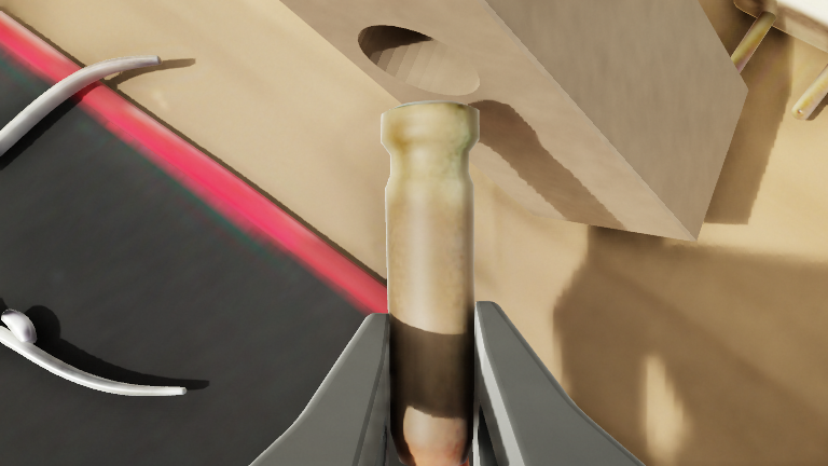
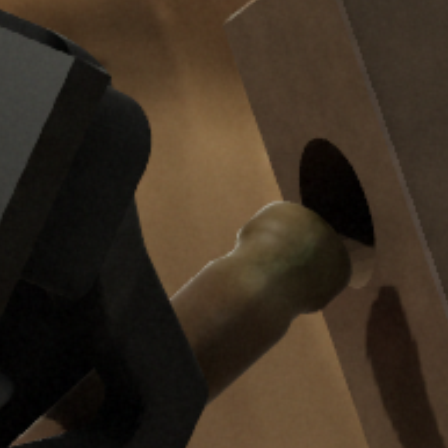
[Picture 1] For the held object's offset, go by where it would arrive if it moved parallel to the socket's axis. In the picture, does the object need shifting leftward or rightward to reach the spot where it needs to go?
It needs shifting leftward.
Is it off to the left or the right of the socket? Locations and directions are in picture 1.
right
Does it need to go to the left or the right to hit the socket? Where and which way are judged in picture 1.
left
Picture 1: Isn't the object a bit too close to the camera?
Yes
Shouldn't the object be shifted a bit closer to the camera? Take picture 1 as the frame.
No
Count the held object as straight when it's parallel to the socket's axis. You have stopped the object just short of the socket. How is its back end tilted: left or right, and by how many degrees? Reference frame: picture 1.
Right, 26°
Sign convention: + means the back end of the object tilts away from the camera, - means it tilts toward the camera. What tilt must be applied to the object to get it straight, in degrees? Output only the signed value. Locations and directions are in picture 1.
-7
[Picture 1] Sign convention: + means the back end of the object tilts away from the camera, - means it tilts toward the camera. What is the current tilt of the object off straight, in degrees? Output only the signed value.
+7
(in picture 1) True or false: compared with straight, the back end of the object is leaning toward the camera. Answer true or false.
false
